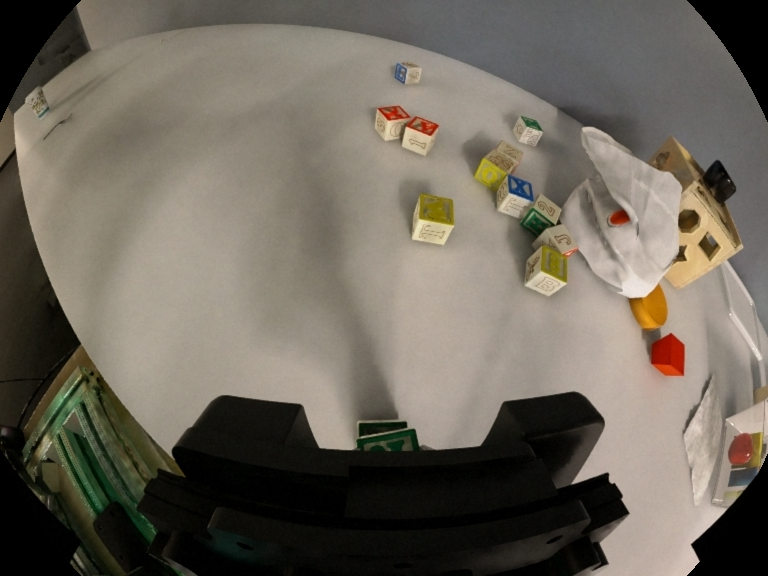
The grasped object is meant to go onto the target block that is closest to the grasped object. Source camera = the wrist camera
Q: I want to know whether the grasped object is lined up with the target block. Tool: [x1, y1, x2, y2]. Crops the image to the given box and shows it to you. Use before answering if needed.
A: [320, 390, 450, 520]
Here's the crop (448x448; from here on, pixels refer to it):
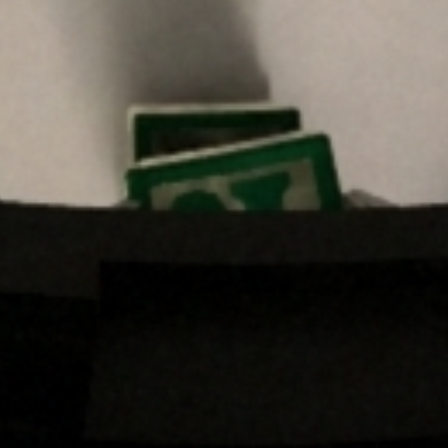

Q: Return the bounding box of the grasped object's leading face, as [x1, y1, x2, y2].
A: [139, 128, 348, 322]

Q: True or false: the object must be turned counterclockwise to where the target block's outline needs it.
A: False

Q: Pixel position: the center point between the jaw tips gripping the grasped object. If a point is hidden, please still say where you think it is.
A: (243, 212)

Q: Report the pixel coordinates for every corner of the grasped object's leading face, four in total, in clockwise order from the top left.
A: (139, 160), (313, 128), (348, 289), (172, 322)

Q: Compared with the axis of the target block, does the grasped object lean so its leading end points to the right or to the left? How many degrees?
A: Unclear from this view: somewhere between 4.0 degrees left and 25.0 degrees right. I'd look again from closer, or from another side.

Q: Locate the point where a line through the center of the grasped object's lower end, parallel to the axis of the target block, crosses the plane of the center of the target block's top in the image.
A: (240, 224)

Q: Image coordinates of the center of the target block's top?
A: (220, 193)

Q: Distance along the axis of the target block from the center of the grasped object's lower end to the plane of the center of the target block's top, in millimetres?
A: Unclear when looking along the axis: roughly 0 to 11 mm. A look from the side would settle it.

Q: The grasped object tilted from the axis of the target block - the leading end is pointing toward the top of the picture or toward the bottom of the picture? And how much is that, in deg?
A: Unclear from this view: probably between 3.0 degrees up and 26.0 degrees down. I'd look again from closer, or from another side.

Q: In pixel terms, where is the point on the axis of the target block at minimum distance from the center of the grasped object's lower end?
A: (223, 195)

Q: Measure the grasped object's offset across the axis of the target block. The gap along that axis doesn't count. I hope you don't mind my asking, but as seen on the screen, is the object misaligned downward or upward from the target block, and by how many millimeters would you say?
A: Downward, 6 mm

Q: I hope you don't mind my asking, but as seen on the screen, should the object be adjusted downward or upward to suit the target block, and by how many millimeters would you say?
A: Upward, 6 mm

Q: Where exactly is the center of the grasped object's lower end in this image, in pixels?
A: (243, 227)

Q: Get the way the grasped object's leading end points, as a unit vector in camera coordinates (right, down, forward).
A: [0.01, 0.45, 0.89]
